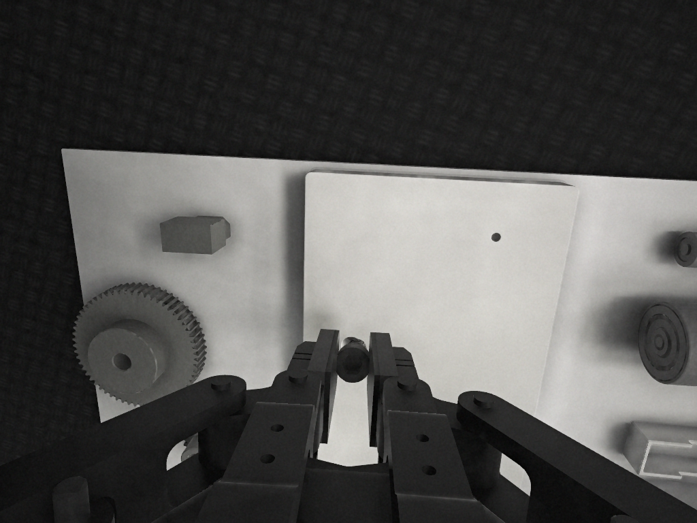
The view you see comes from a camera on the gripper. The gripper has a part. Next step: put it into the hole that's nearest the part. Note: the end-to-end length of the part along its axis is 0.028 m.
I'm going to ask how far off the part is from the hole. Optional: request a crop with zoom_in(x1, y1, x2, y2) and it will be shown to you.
zoom_in(300, 280, 450, 430)
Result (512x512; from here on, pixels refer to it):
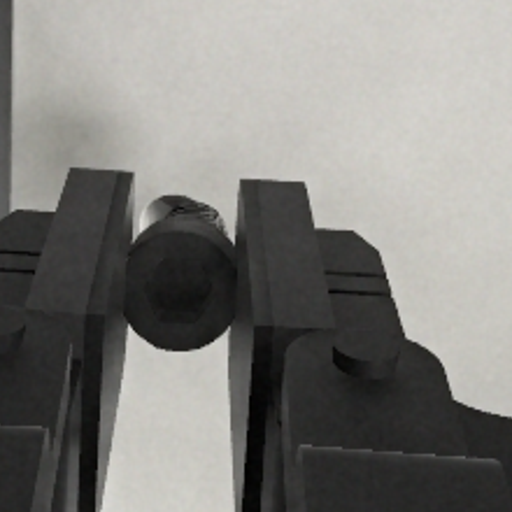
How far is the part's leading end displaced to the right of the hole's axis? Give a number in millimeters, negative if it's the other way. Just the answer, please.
2
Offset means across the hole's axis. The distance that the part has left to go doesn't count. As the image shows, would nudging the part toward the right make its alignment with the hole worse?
Yes
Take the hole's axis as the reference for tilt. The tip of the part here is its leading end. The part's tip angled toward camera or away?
away
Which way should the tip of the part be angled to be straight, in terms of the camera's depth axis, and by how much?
Toward the camera, 16°
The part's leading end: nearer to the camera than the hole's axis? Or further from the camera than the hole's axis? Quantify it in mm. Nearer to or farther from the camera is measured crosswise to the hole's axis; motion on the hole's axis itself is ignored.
Nearer, 6 mm
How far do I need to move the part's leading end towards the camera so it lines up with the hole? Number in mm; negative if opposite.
-6
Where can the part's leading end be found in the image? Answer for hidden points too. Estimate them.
(193, 234)
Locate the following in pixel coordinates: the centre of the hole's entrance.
(174, 227)
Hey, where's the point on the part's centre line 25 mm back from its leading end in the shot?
(180, 284)
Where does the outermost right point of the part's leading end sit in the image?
(226, 240)
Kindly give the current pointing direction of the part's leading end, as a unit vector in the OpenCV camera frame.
[0.07, -0.01, 1.00]
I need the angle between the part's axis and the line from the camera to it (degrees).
12 degrees
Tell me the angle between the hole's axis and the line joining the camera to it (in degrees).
28 degrees
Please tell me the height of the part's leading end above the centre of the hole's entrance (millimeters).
13 mm
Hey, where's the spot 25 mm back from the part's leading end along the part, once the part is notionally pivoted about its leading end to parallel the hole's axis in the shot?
(174, 349)
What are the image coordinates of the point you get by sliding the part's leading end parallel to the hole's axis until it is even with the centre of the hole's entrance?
(201, 187)
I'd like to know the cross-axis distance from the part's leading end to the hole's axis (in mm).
7 mm
